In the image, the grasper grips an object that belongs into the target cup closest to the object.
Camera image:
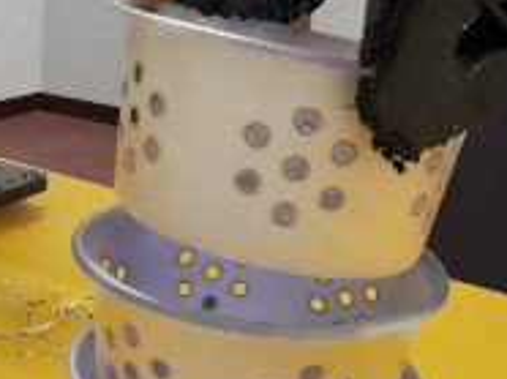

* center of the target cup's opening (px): [263, 249]
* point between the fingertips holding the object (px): [273, 85]
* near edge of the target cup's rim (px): [254, 320]
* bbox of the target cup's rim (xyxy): [89, 196, 435, 322]
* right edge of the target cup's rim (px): [434, 269]
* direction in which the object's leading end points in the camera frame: [-0.19, 0.95, 0.25]
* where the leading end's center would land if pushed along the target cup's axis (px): [262, 251]
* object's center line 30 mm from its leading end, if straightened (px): [283, 69]
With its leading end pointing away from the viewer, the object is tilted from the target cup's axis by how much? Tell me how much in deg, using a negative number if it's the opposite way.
-3.0
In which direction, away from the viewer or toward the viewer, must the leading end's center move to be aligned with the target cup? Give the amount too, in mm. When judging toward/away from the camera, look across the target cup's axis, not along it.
away, 1 mm
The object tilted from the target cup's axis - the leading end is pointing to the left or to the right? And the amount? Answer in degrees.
left, 5.8 degrees
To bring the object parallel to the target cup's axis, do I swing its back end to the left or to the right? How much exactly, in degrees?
left, 5.8 degrees
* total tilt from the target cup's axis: 6.5 degrees
